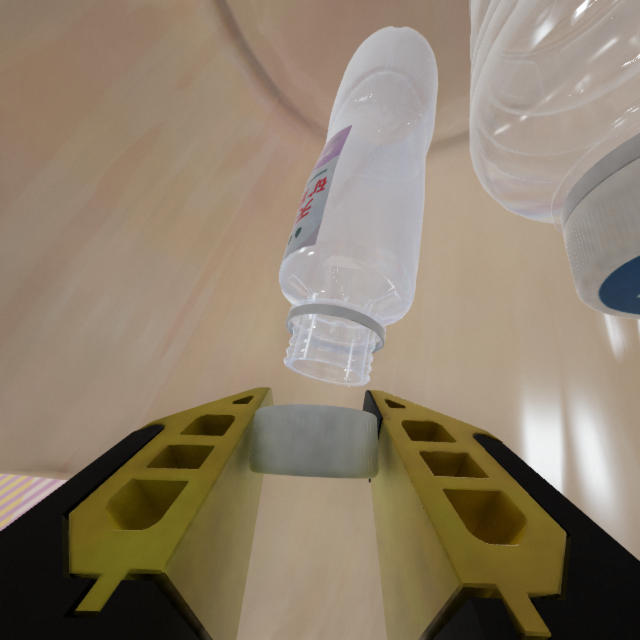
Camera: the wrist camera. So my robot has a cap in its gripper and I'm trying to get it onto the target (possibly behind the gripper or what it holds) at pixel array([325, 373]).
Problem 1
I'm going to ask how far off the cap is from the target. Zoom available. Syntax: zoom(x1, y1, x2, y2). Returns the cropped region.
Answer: zoom(240, 270, 460, 490)
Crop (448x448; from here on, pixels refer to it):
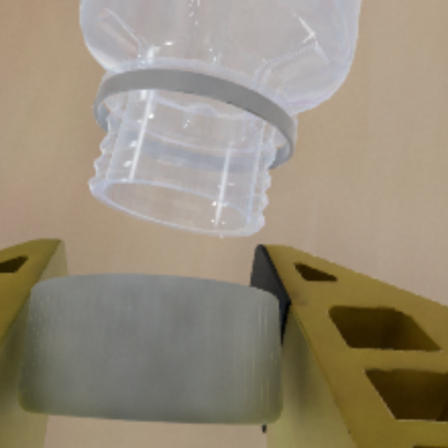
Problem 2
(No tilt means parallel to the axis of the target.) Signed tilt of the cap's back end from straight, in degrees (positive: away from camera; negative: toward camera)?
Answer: -5°
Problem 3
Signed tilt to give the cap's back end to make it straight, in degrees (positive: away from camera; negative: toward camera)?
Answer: +5°
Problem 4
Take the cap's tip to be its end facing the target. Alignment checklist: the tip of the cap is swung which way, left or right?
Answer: left
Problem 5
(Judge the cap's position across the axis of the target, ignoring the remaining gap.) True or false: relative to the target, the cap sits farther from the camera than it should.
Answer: False
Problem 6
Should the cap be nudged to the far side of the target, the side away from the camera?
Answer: Yes
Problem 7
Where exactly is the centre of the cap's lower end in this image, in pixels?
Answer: (154, 298)
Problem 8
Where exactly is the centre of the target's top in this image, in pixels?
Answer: (173, 211)
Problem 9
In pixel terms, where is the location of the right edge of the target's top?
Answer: (262, 232)
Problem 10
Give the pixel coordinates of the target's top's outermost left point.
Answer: (86, 190)
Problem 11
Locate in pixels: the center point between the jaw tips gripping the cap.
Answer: (156, 261)
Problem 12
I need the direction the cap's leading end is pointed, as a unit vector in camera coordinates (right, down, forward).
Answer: [0.04, -0.87, 0.48]
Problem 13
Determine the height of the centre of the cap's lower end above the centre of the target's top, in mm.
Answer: 14 mm
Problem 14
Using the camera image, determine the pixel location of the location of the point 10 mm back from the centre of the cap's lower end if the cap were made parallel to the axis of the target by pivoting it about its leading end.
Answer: (137, 374)
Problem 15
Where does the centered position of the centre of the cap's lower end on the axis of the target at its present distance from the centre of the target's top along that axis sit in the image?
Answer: (154, 299)
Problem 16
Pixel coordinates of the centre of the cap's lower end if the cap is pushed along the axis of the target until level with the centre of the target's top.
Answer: (175, 206)
